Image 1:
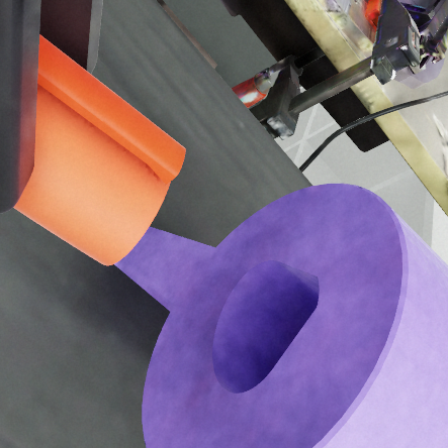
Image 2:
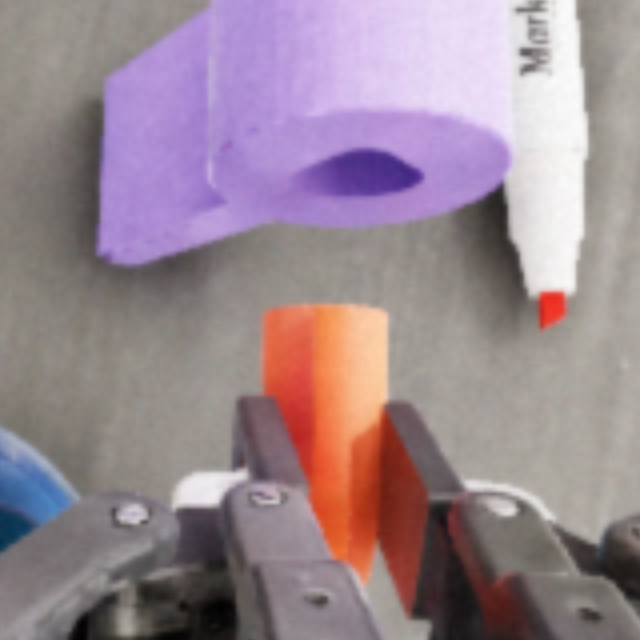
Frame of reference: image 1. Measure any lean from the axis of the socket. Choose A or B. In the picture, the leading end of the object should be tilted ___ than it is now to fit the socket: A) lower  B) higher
A

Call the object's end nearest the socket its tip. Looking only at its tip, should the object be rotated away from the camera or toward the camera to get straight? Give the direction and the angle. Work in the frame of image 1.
Away from the camera, 2°

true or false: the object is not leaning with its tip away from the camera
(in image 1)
true

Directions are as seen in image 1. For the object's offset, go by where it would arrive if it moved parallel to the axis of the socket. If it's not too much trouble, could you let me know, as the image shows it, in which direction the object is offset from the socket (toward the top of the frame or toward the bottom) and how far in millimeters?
Toward the top of the frame, 4 mm

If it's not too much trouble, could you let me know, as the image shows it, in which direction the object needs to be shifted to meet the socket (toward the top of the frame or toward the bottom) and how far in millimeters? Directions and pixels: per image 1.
Toward the bottom of the frame, 4 mm

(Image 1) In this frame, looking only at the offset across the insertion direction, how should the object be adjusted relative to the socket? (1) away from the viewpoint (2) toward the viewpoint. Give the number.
2
